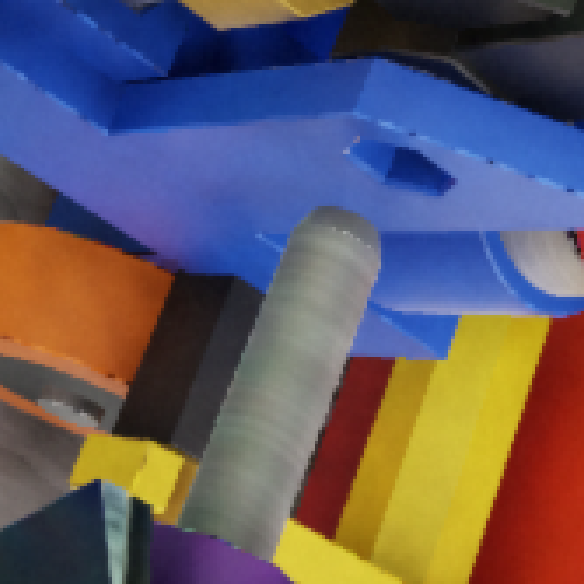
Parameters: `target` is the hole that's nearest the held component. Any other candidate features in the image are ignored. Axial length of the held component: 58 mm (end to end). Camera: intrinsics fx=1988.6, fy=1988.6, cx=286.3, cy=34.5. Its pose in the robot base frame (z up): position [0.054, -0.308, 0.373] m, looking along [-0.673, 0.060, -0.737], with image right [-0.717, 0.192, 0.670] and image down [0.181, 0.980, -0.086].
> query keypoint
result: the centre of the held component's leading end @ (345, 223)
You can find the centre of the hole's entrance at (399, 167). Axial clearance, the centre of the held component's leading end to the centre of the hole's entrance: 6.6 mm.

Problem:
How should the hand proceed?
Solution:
Tilt the held component's back end 4.7° away from the camera, pivoting on its leading end. Shift the held component 2.6 mm right. Then guide it straight in.

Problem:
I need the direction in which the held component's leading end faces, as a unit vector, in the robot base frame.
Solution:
[-0.70, -0.71, -0.04]

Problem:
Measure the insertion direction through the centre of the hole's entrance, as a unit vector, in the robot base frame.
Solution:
[-0.67, -0.74, 0.03]
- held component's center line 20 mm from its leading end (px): (262, 440)
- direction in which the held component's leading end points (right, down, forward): [0.34, -0.82, 0.46]
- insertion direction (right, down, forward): [0.35, -0.85, 0.38]
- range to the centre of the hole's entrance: 17.1 cm
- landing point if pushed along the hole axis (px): (371, 154)
